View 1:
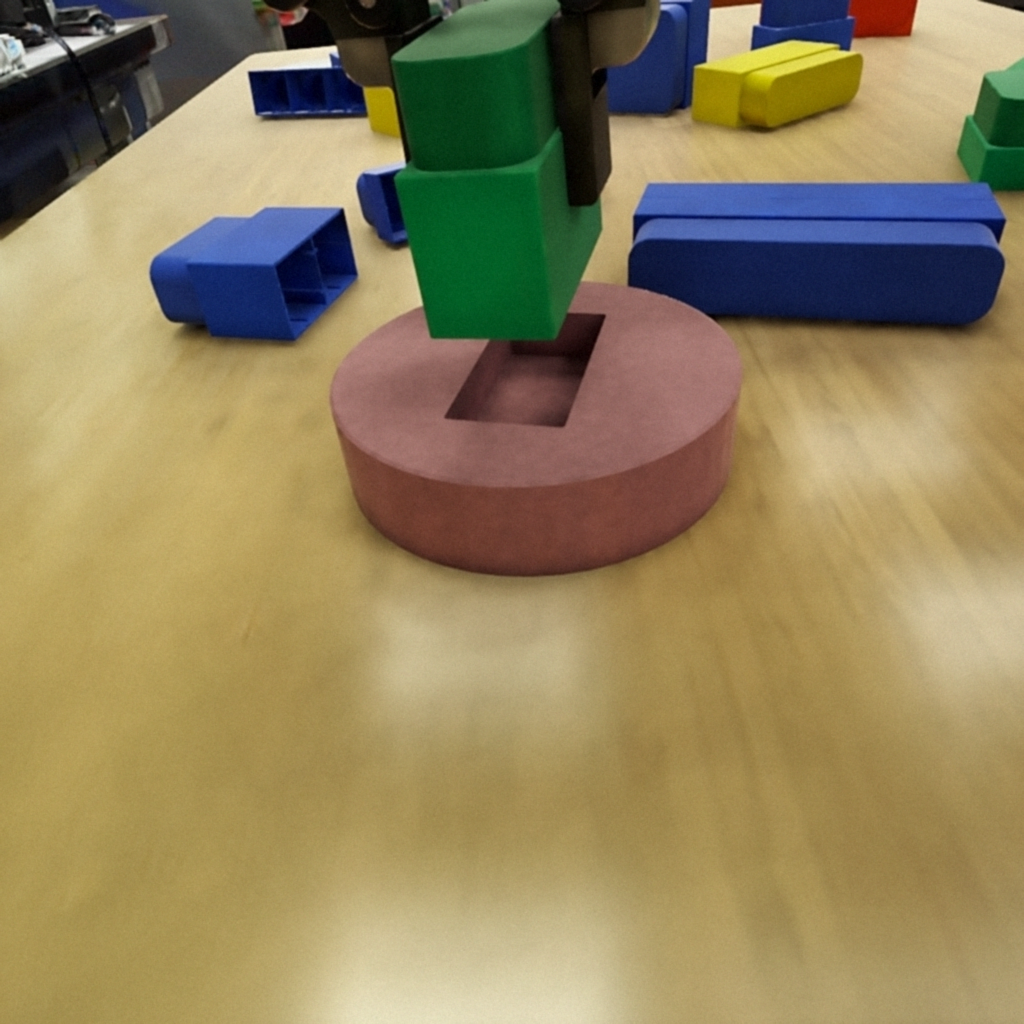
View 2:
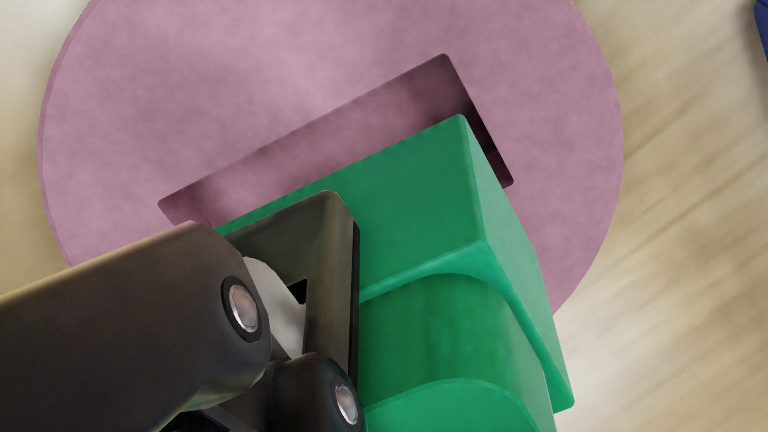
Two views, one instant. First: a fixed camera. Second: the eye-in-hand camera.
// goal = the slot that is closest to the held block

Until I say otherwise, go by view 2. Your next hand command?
Tilt the held block's tail end 3 degrees right, pivoting on its leading end. Then slide it straight in.
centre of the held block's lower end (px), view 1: (523, 279)
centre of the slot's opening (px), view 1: (532, 361)
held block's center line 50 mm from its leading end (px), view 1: (495, 65)
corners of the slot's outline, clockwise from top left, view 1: (506, 310), (606, 314), (564, 427), (442, 418)
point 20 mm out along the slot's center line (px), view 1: (527, 294)
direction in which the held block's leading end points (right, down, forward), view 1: [0.14, 0.75, 0.65]
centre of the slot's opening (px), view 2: (336, 192)
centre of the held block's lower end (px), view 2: (336, 260)
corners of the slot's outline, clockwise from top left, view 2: (154, 202), (445, 51), (515, 183), (243, 313)
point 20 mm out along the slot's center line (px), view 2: (338, 249)
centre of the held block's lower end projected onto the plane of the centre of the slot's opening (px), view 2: (334, 191)
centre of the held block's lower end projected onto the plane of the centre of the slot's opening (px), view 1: (530, 362)
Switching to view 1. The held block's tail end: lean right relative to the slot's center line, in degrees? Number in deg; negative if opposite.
-3
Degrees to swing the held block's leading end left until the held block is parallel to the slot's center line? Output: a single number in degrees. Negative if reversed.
3
